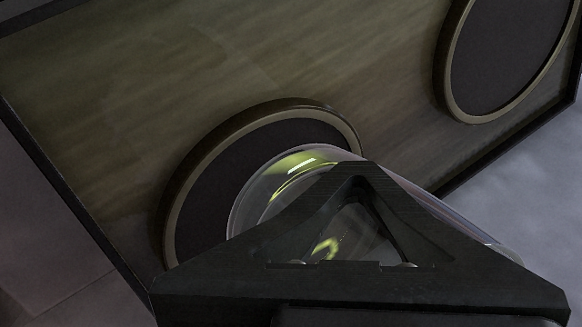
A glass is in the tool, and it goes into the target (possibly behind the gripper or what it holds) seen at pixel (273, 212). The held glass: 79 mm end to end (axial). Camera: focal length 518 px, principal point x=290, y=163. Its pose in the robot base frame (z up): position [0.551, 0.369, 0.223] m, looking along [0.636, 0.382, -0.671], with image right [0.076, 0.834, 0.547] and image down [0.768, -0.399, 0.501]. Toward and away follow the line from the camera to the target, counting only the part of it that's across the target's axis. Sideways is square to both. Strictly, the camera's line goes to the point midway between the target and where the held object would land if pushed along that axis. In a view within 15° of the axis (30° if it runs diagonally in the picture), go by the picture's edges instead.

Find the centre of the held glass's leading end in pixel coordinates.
x=298, y=214
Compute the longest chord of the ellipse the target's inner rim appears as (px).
215 px
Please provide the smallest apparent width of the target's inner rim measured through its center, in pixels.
137 px
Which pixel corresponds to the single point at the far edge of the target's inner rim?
x=315, y=254
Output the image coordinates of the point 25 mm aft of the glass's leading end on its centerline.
x=333, y=248
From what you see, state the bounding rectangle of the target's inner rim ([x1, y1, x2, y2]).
[173, 116, 357, 295]
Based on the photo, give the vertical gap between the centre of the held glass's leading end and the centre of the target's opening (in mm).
6.3 mm
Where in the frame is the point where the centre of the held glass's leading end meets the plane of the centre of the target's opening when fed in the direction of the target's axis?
x=289, y=205
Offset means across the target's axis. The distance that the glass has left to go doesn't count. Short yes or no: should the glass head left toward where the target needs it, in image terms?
Yes
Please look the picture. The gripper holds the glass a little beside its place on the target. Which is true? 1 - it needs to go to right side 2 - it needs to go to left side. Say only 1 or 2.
2
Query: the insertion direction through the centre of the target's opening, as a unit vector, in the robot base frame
[0.00, 0.00, -1.00]
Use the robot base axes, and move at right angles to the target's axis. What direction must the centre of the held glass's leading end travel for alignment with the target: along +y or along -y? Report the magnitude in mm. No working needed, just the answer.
-y, 7.3 mm
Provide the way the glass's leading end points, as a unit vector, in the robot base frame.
[0.13, 0.06, -0.99]
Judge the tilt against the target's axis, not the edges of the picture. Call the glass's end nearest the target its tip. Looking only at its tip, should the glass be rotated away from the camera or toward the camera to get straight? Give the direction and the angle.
Toward the camera, 8.3°
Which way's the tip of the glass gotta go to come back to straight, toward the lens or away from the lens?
Toward
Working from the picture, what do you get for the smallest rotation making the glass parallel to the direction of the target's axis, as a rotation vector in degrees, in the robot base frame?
[-3, 8, 0]
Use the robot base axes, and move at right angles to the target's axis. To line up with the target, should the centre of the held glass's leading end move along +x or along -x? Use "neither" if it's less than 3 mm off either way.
neither
